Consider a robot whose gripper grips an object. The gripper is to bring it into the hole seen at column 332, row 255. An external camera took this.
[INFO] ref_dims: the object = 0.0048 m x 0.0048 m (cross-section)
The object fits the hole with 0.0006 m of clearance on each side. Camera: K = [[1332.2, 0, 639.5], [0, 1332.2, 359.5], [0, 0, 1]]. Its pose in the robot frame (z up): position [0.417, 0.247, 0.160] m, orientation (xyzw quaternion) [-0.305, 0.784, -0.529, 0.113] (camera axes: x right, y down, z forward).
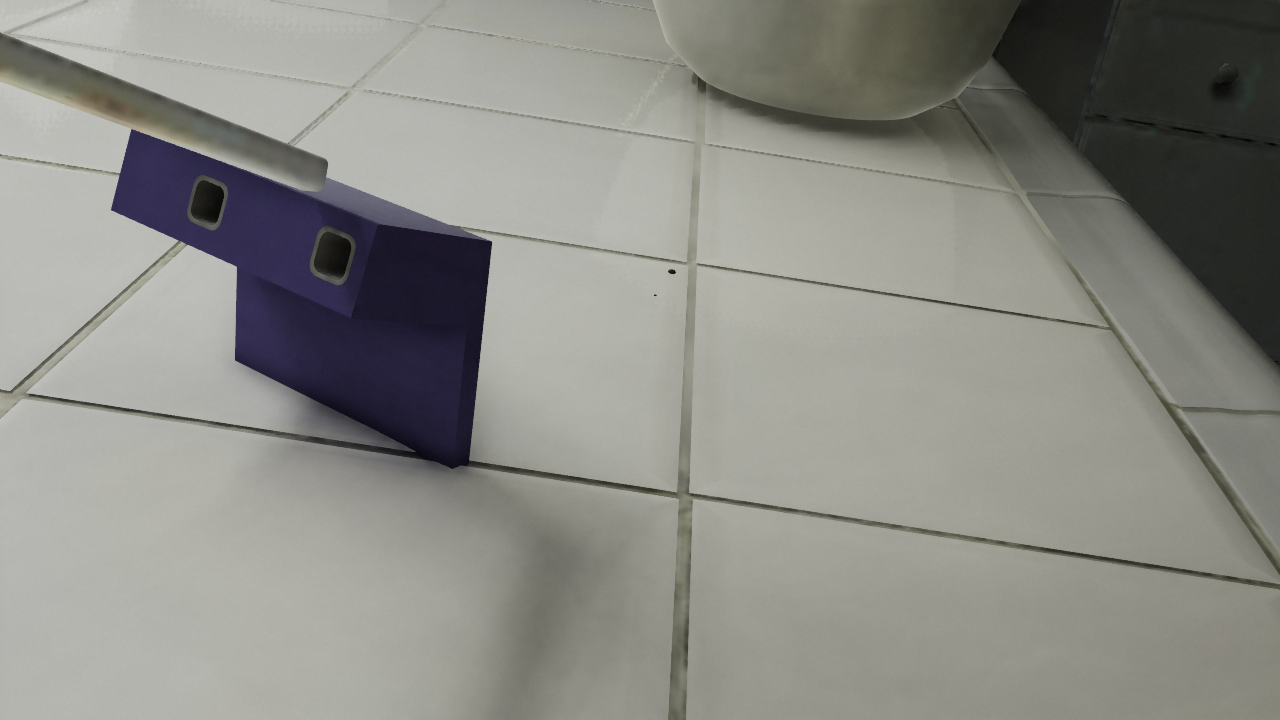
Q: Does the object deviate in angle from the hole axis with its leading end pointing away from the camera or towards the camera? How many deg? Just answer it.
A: away, 1°

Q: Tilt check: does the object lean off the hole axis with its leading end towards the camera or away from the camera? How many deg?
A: away, 1°

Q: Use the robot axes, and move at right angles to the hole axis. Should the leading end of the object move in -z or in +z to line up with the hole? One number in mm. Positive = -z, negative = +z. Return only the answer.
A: +10

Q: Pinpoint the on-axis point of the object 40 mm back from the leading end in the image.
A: (77, 85)

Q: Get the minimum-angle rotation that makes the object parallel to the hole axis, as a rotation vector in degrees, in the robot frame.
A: [-7, 0, 0]

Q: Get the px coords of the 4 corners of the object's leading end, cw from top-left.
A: (302, 156), (329, 157), (323, 192), (296, 190)

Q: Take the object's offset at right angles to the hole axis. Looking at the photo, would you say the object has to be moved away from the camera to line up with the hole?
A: No

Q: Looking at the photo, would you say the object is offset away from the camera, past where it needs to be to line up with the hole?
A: Yes

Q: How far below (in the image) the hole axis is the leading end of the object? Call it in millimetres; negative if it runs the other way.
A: -11

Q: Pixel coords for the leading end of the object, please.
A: (313, 174)

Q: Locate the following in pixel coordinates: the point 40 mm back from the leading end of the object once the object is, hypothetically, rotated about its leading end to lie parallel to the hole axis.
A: (65, 126)

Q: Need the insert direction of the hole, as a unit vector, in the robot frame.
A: [0.06, -0.95, -0.31]

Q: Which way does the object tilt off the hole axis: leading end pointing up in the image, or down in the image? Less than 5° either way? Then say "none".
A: down

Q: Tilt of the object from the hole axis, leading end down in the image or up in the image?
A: down

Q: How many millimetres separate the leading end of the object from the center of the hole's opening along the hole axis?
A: 3 mm

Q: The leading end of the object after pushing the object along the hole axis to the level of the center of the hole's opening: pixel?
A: (326, 176)

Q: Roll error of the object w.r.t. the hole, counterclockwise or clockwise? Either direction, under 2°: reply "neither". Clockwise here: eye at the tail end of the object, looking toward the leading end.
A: counterclockwise

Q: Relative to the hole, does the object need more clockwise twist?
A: Yes.

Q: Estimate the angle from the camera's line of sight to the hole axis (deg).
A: 42°

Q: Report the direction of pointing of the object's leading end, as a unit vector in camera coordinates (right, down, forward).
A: [0.44, 0.12, 0.89]

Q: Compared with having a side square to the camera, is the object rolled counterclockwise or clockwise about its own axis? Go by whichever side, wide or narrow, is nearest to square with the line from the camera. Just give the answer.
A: counterclockwise
